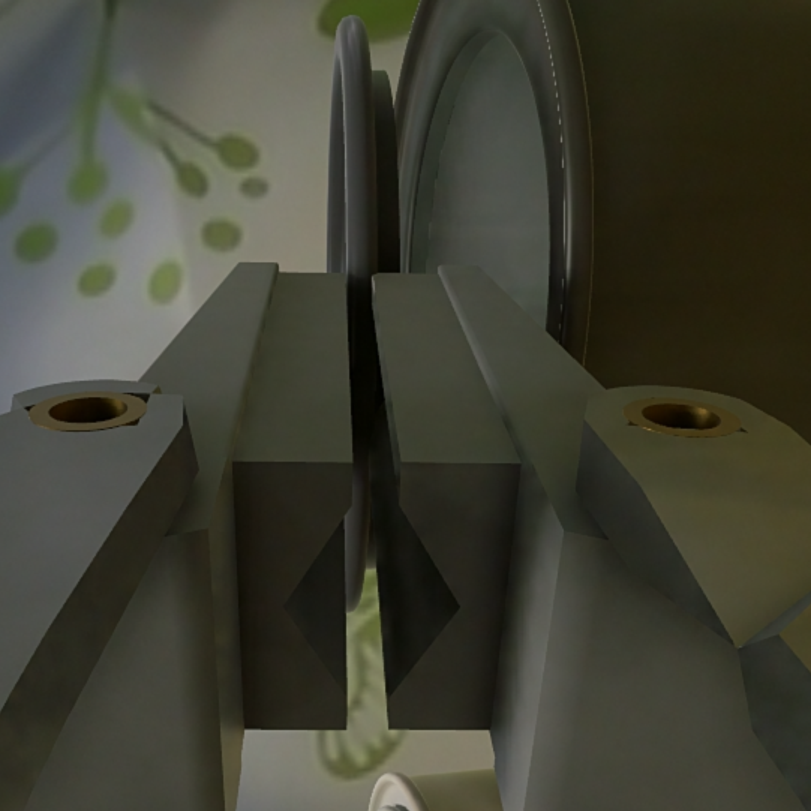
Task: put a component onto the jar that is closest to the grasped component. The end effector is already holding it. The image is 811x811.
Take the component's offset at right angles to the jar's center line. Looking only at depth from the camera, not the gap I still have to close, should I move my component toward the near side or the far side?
Toward the far side.
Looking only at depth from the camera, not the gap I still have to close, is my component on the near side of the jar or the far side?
It's on the near side.
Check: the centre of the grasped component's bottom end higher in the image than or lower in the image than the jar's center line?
lower
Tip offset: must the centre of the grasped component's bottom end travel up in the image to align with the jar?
yes
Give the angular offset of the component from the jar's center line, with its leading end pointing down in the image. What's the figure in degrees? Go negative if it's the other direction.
+1
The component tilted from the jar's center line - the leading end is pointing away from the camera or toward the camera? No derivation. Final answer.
toward
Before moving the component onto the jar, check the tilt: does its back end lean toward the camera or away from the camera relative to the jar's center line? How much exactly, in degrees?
7° away
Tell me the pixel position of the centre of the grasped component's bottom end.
(375, 334)
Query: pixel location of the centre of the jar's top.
(443, 290)
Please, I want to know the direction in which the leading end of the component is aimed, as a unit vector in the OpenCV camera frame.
[1.00, 0.00, 0.05]
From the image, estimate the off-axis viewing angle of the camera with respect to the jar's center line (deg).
74
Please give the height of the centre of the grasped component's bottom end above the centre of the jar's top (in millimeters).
13.3
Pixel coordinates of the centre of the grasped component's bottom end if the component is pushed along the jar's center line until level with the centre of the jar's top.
(456, 332)
